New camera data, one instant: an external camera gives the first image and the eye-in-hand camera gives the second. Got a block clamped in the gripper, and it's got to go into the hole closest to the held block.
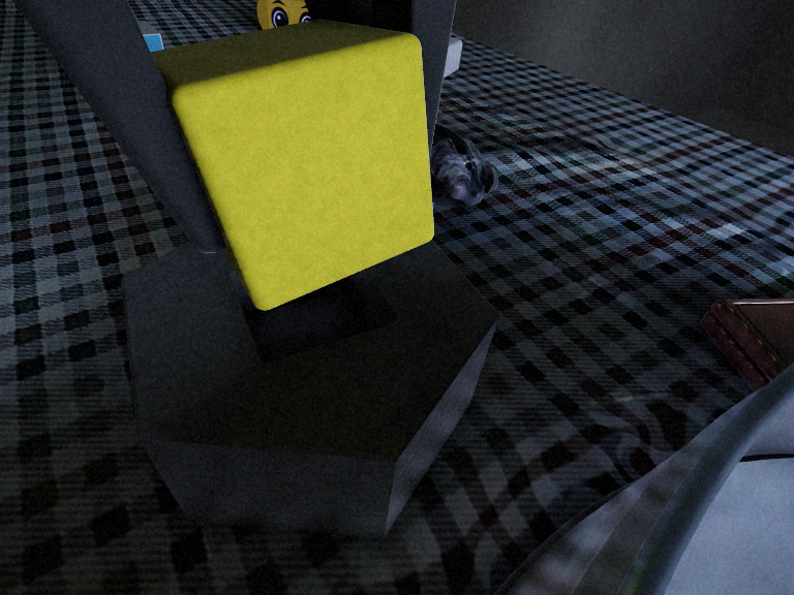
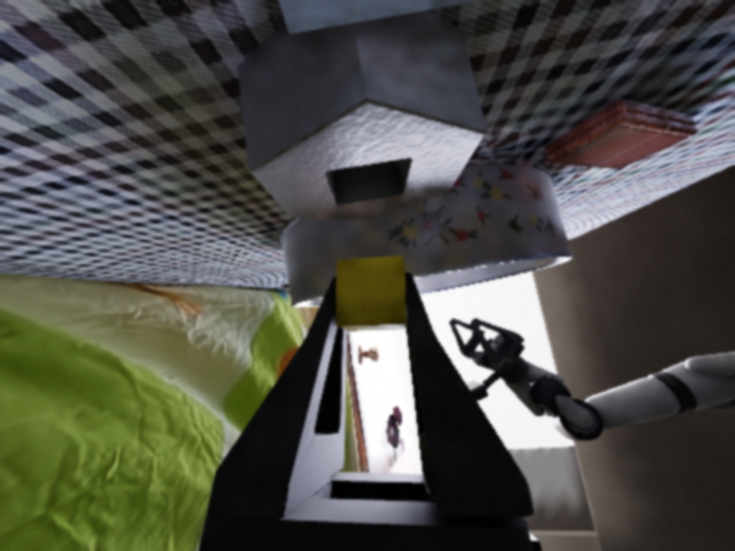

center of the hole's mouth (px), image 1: [311, 295]
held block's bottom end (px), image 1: [317, 237]
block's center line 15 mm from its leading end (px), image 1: [293, 142]
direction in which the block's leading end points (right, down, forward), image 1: [0.10, 0.77, 0.63]
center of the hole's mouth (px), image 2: [369, 184]
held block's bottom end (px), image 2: [372, 266]
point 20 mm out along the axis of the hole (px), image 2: [377, 233]
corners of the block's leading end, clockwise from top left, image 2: [335, 258], [403, 254], [403, 273], [347, 276]
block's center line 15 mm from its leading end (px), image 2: [373, 300]
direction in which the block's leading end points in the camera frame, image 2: [-0.03, -0.96, 0.27]
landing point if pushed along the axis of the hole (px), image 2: [362, 203]
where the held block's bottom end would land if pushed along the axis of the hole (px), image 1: [323, 357]
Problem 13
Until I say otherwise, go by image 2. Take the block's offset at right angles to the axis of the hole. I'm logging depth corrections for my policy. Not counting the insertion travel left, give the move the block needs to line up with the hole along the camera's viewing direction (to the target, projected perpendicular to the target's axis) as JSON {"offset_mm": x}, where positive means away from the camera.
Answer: {"offset_mm": -18}
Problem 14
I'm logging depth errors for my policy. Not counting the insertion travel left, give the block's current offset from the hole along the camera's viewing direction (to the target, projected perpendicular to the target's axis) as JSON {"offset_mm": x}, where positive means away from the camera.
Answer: {"offset_mm": 18}
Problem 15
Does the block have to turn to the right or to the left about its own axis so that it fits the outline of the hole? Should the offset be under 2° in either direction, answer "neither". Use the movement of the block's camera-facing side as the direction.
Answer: right
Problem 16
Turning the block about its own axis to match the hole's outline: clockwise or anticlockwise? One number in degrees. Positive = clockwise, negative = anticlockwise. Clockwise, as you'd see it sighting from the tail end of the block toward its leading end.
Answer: 4.5
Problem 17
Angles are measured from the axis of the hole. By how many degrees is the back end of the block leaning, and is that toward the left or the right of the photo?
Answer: 7.0°, toward the left.
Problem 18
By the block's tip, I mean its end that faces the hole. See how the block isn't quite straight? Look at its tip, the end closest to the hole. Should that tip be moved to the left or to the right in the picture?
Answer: Left
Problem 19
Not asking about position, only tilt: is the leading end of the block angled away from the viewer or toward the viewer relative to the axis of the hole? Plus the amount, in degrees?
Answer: 8.8° away
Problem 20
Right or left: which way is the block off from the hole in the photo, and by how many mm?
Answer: Left, 4 mm
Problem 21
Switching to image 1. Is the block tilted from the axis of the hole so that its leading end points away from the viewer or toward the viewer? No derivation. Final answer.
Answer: toward
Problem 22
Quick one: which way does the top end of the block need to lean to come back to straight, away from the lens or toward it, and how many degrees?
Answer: Toward the lens, 6.0°
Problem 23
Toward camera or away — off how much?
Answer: 18 mm toward the camera.
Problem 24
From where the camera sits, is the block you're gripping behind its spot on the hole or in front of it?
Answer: In front
